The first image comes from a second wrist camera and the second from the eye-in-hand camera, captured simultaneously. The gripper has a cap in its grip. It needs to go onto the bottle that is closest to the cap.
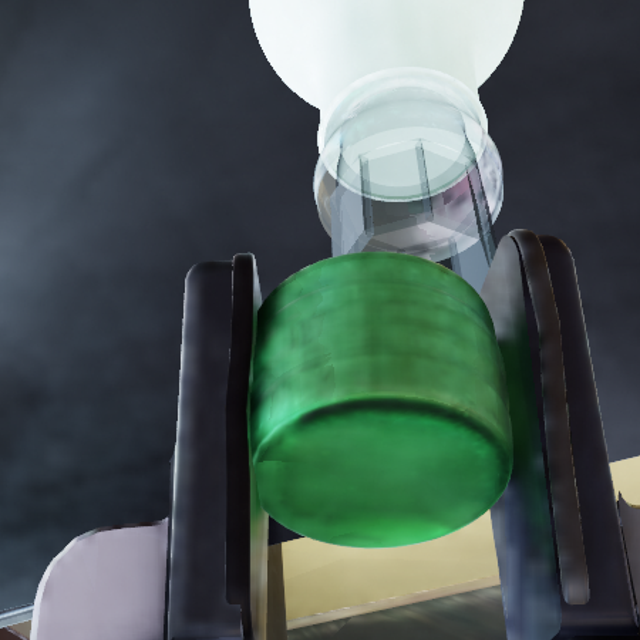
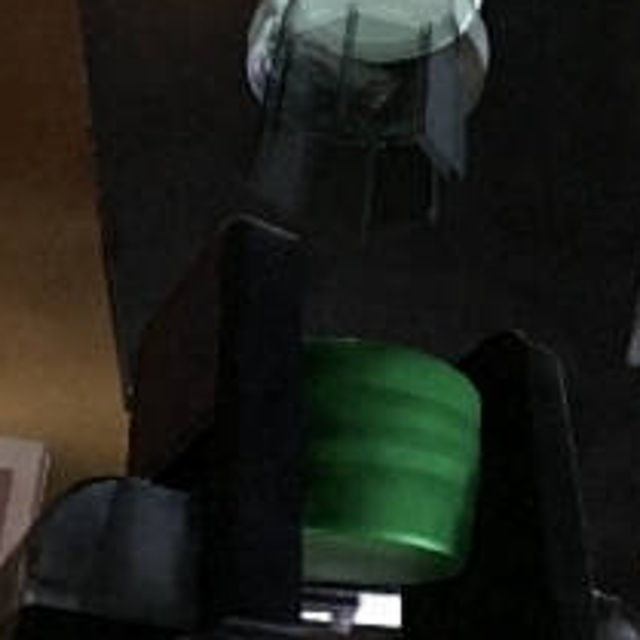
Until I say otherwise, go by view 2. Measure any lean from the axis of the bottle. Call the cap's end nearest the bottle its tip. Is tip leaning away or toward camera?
toward
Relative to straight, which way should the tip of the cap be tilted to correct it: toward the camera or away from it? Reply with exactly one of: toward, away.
away
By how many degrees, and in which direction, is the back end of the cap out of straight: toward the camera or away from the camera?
2.3°, away from the camera
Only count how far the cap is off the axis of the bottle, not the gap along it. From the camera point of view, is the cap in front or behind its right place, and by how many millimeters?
Behind, 11.2 mm
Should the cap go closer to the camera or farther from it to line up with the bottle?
Closer
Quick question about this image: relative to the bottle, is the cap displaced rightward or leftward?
It's displaced rightward.
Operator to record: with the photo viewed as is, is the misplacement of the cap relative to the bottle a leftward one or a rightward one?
Rightward
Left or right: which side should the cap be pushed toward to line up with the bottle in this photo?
left
